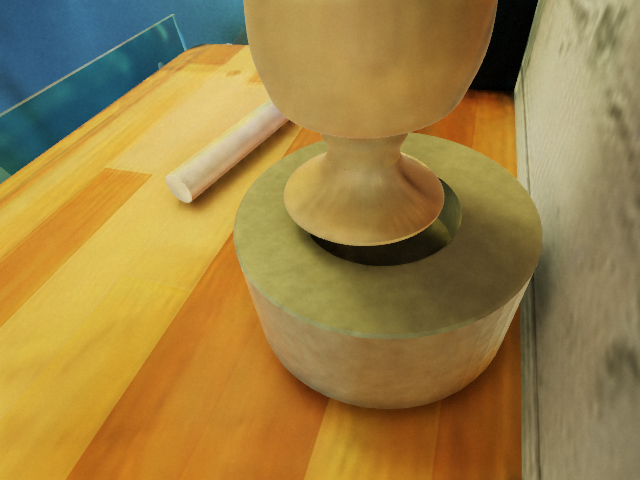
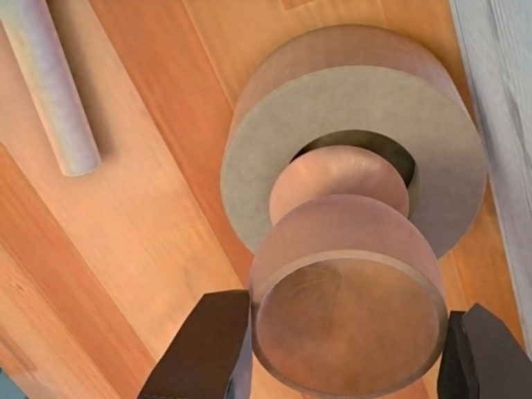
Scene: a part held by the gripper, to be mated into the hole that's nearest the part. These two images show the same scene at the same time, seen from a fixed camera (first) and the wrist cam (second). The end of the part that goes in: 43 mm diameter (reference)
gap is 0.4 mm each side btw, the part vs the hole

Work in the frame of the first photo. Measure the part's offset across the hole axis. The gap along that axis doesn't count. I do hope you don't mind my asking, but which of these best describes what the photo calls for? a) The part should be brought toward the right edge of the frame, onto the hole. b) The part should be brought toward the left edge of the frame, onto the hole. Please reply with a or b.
a

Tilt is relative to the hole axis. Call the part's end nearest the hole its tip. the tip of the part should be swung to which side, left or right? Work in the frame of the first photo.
right

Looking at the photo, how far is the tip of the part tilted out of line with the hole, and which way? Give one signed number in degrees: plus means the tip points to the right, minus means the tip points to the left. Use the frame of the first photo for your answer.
-2°

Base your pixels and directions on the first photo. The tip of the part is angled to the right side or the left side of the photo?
It is angled to the left side.

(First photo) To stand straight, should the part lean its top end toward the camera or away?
toward

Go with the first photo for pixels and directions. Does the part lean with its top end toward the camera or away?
away

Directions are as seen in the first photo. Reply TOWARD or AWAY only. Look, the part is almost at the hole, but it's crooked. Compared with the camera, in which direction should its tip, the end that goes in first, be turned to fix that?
AWAY
